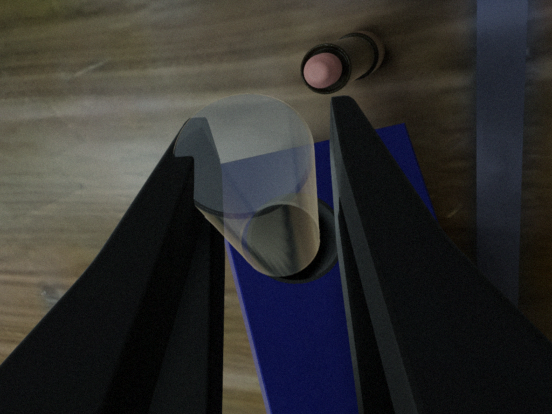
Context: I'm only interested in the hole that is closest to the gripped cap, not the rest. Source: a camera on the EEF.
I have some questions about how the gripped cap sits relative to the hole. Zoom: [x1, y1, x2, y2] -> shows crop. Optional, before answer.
[190, 40, 530, 380]
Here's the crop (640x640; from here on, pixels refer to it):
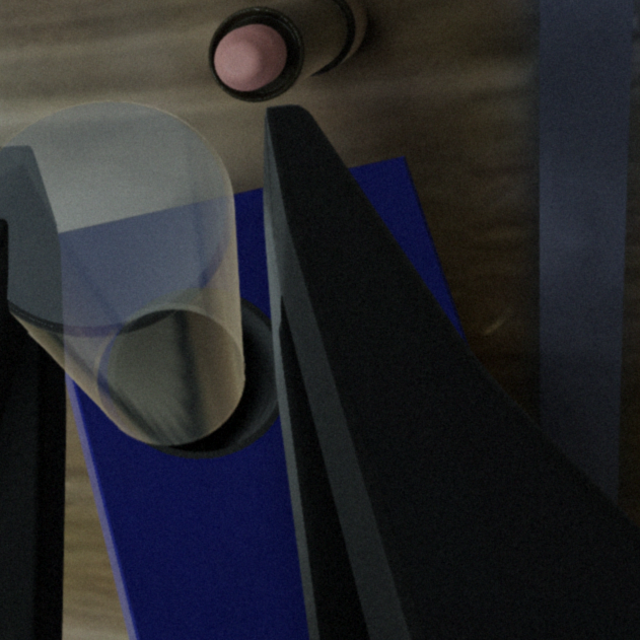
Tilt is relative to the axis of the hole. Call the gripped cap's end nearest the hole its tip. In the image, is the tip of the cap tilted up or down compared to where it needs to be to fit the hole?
down
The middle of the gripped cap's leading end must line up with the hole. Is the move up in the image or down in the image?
up
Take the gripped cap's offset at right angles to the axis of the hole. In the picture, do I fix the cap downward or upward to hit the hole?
Fix it upward in the picture.
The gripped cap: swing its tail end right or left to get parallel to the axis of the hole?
right
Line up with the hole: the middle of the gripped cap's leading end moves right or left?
right
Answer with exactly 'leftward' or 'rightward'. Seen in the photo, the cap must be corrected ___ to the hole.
rightward
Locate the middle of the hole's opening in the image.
[199, 372]
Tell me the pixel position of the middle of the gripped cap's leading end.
[170, 375]
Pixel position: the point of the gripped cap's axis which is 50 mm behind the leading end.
[124, 250]
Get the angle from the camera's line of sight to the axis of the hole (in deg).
12 degrees
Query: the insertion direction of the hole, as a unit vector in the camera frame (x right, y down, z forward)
[-0.10, 0.22, 0.97]
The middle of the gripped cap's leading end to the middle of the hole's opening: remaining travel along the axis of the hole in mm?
Hard to tell from nearly end-on: roughly 5 to 19 mm. A look from the side would settle it.
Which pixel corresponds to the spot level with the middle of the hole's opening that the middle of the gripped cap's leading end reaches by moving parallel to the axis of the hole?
[163, 385]
